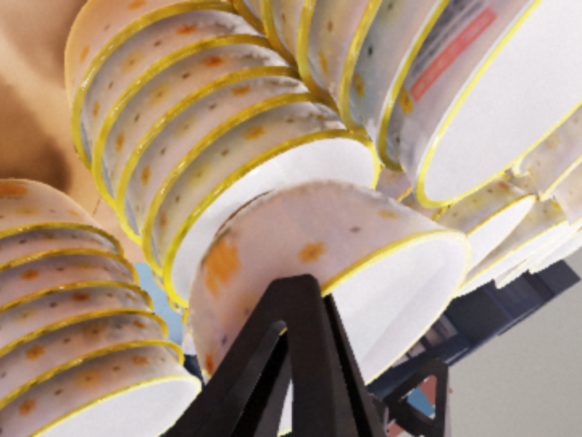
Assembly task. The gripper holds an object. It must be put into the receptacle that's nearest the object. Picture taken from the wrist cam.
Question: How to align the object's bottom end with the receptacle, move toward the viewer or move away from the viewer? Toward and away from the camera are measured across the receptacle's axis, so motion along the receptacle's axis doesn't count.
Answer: Away

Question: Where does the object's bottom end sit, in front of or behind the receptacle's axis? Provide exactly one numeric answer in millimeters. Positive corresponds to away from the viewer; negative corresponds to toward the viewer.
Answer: -15

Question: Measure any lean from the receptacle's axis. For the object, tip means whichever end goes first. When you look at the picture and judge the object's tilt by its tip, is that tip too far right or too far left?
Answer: The tip is too far left.

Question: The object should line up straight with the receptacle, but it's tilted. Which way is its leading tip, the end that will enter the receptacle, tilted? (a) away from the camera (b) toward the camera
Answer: a
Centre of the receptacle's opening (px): (279,232)
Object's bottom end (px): (264,240)
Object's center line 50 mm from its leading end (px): (329,321)
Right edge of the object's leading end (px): (318,198)
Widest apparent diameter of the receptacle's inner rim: 238 px
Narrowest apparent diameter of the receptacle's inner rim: 106 px
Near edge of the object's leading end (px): (238,206)
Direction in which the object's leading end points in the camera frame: [-0.56, -0.71, 0.43]
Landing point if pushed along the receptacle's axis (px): (257,230)
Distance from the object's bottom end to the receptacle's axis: 17 mm
